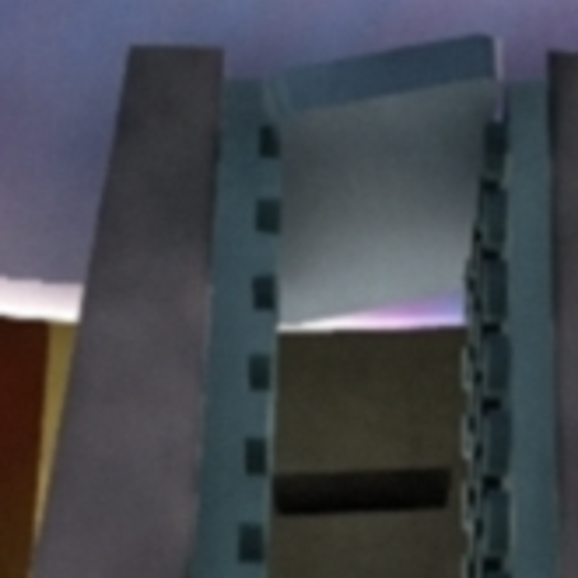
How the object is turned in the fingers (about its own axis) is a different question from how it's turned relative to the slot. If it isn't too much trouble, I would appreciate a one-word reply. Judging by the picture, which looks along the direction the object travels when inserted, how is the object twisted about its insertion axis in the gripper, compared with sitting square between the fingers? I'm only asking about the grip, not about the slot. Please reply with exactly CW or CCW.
CCW
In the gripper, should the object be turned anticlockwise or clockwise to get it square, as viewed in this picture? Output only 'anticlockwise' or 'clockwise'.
clockwise
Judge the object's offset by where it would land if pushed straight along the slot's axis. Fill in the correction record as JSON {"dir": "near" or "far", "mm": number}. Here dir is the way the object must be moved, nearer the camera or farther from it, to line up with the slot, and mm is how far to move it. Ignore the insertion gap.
{"dir": "near", "mm": 3.2}
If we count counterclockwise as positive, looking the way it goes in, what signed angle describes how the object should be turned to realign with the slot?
-11°
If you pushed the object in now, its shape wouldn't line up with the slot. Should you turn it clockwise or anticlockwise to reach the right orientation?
Turn it clockwise.
